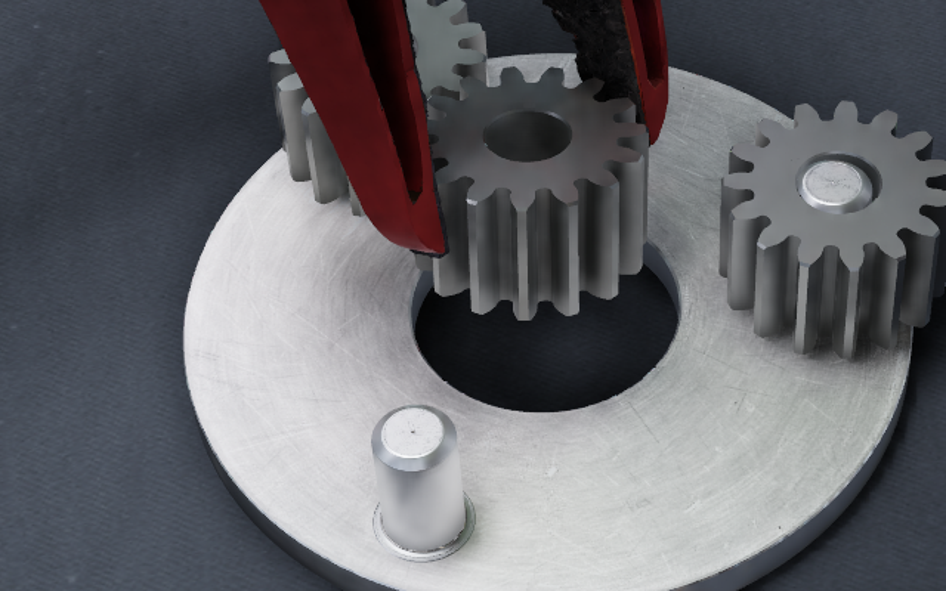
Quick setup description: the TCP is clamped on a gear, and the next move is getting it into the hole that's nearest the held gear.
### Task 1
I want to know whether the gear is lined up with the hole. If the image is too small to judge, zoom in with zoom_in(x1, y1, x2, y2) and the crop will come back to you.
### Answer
zoom_in(340, 80, 850, 590)
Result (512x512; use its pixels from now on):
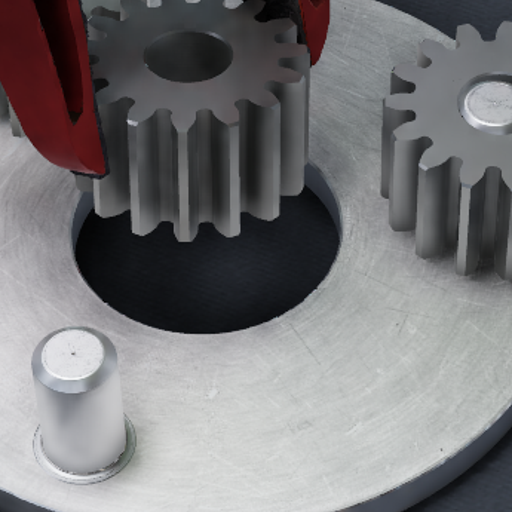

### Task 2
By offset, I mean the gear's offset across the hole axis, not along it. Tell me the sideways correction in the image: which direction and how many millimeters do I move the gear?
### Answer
Right, 2.1 mm

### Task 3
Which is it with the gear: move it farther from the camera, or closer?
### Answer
Move it farther from the camera, 3.2 mm.

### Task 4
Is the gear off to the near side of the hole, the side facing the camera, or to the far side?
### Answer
near

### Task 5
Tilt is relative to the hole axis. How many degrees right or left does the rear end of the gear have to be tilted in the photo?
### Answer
2° left.

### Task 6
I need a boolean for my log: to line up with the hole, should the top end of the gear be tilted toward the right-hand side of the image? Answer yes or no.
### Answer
no

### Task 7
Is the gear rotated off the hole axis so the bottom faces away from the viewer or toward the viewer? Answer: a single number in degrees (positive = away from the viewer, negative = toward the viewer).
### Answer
-9

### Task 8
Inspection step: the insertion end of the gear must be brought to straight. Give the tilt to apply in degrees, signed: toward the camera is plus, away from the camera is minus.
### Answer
-9°

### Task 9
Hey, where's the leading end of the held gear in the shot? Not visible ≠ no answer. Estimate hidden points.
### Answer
[190, 166]

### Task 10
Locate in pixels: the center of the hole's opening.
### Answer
[205, 226]

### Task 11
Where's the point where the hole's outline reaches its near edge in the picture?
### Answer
[212, 333]

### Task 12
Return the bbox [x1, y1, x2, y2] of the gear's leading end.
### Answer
[75, 95, 306, 242]

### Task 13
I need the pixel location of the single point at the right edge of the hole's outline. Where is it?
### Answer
[341, 218]

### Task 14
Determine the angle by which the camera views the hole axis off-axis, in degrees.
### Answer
41

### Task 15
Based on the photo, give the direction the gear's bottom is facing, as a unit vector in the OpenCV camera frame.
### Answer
[0.03, 0.76, 0.65]

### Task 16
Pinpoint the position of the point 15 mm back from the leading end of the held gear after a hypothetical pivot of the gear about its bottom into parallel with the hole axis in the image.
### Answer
[187, 110]

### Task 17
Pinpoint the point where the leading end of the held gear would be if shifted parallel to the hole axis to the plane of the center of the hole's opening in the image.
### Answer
[195, 240]

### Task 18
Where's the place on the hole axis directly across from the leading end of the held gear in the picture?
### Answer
[201, 153]
